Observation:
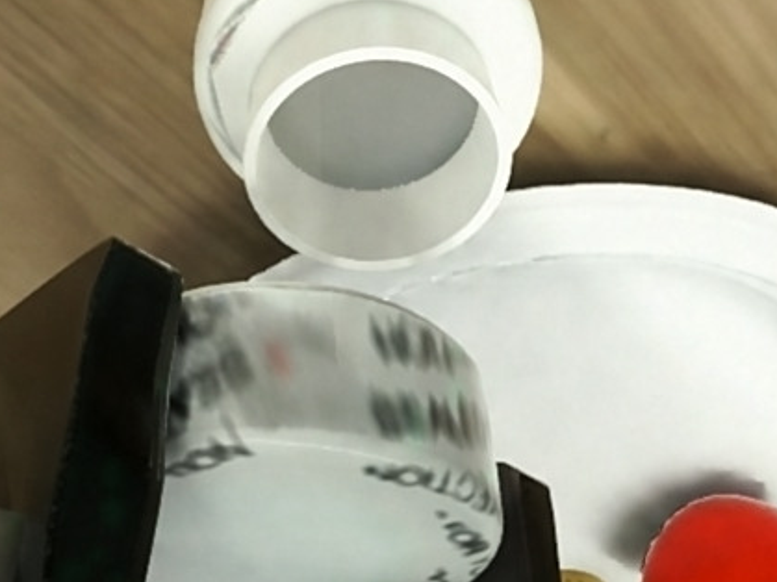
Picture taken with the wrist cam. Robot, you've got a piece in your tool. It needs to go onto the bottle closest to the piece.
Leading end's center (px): (277, 401)
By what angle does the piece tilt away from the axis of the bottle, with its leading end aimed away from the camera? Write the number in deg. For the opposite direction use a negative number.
-12
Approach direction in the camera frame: [0.02, -0.54, 0.84]
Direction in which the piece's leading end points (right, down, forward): [0.01, -0.70, 0.72]
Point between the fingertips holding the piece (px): (285, 392)
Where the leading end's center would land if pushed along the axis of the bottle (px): (282, 191)
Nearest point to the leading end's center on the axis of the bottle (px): (396, 374)
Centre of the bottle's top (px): (377, 166)
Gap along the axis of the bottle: 34.3 mm
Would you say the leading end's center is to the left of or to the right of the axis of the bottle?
Left
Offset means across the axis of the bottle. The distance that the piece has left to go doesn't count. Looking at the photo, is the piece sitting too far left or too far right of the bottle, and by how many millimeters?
Too far left, 11.1 mm
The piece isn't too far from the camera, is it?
Yes, it is.
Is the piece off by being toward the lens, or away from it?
Away from the lens, 3.1 mm.
